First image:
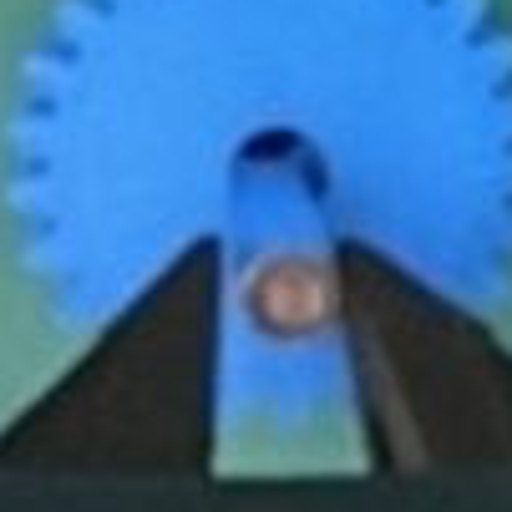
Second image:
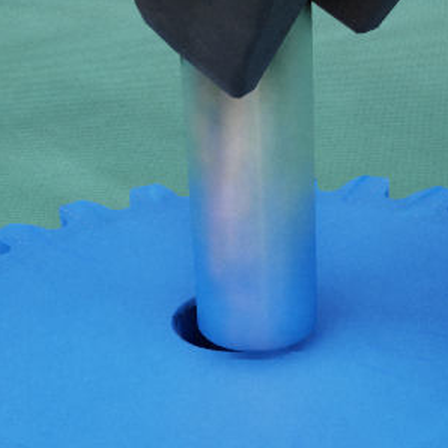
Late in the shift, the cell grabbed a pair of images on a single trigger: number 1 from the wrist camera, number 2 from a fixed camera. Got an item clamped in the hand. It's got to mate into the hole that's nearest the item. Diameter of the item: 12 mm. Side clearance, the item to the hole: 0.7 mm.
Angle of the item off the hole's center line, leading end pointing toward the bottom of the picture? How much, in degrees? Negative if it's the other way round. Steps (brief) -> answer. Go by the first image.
Leading end at (267, 198)
50 mm back along its center line: (292, 298)
If it were straight, that would be at (291, 289)
The difference has a component of 8.8 px toward the bottom of the picture
At about 8.37 px/mm, that's 8.8 / 8.37 = 1.1 mm
Its rear end leans asin(1.1 / 50) = 1° that way, so its leading end points toward the top of the picture
=> -1
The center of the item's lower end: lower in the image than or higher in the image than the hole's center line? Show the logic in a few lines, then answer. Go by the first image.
Leading end at (267, 198), hole at (279, 174)
Gap along the axis ≈ 0.9 mm
Pushed straight in, it lands at (266, 196)
Its miss has a component of 22.7 px toward the bottom of the picture
Scale that way ≈ 6.55 px/mm
Offset = 22.7 / 6.55 = 3.5 mm
=> Lower
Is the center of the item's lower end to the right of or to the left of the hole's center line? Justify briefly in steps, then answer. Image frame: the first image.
Leading end at (267, 198), hole at (279, 174)
Gap along the axis ≈ 0.9 mm
Pushed straight in, it lands at (266, 196)
Its miss has a component of 13.0 px to the left
Scale that way ≈ 6.78 px/mm
Offset = 13.0 / 6.78 = 1.9 mm
=> Left
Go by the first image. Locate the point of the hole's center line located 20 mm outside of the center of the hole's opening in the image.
(288, 202)
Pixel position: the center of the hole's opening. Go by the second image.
(242, 317)
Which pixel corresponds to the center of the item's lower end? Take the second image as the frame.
(257, 324)
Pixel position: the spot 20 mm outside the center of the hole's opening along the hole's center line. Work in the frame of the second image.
(230, 133)
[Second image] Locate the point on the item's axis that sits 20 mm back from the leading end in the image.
(249, 137)
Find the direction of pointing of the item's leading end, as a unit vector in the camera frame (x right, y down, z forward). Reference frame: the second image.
[0.06, 0.86, 0.52]
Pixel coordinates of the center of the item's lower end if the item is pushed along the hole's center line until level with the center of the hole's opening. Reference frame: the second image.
(258, 332)
